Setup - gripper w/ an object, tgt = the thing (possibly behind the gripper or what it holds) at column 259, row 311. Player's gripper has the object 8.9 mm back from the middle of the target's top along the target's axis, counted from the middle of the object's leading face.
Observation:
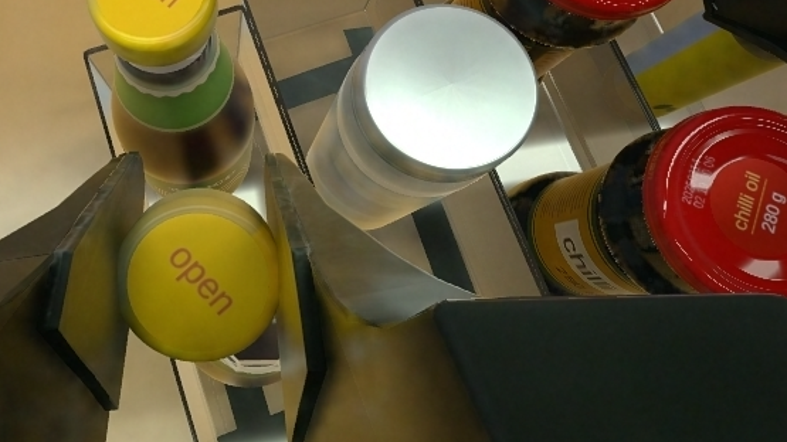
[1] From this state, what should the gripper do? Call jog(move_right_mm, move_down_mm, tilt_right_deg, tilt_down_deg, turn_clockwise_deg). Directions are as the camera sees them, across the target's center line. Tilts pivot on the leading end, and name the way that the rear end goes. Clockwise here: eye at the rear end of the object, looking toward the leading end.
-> jog(12.5, 9.8, -1, -18, 0)
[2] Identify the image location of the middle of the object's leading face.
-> (201, 264)
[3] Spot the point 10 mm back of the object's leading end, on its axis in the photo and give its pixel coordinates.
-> (198, 278)
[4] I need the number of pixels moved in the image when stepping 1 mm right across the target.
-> 4.5
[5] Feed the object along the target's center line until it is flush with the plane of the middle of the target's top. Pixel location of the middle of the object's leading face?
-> (203, 266)
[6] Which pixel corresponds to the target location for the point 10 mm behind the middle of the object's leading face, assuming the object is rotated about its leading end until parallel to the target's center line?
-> (198, 261)
